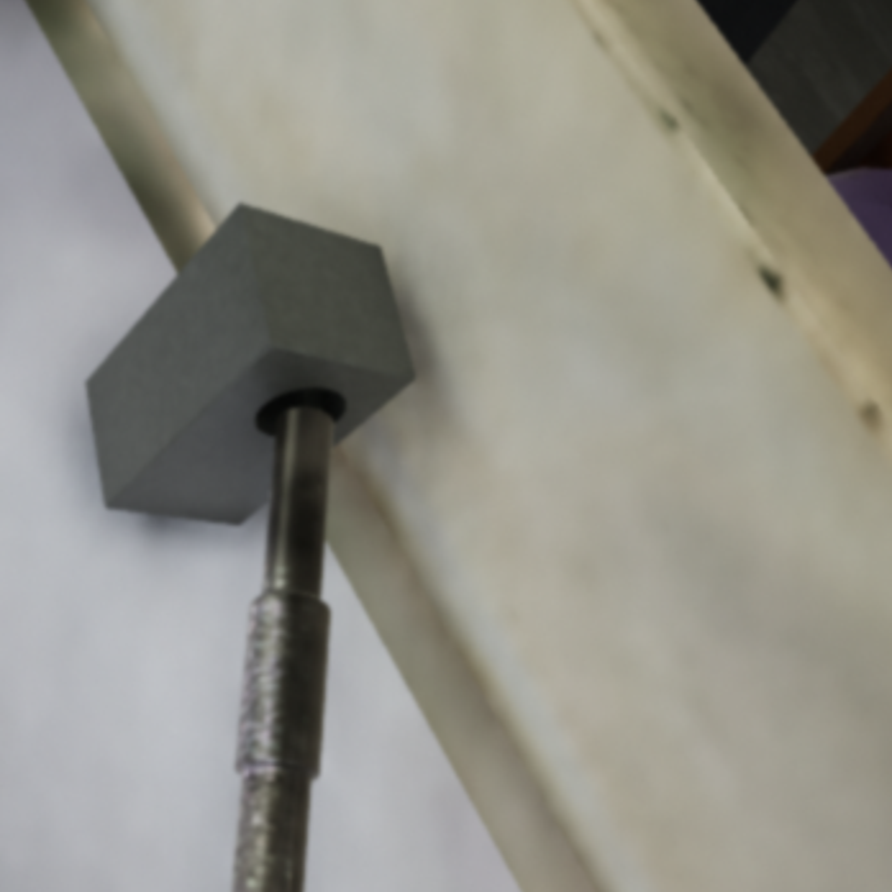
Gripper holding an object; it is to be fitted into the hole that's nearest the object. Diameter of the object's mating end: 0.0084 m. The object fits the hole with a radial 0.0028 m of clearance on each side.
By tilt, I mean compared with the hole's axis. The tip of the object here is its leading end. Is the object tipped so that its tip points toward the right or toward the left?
Its tip points toward the right.
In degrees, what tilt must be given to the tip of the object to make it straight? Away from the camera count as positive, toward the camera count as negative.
-2.6°
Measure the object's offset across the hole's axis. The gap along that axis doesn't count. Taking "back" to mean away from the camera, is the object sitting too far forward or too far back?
too far forward
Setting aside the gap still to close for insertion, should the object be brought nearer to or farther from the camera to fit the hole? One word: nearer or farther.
farther
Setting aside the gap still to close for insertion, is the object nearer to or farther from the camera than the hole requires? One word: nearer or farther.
nearer
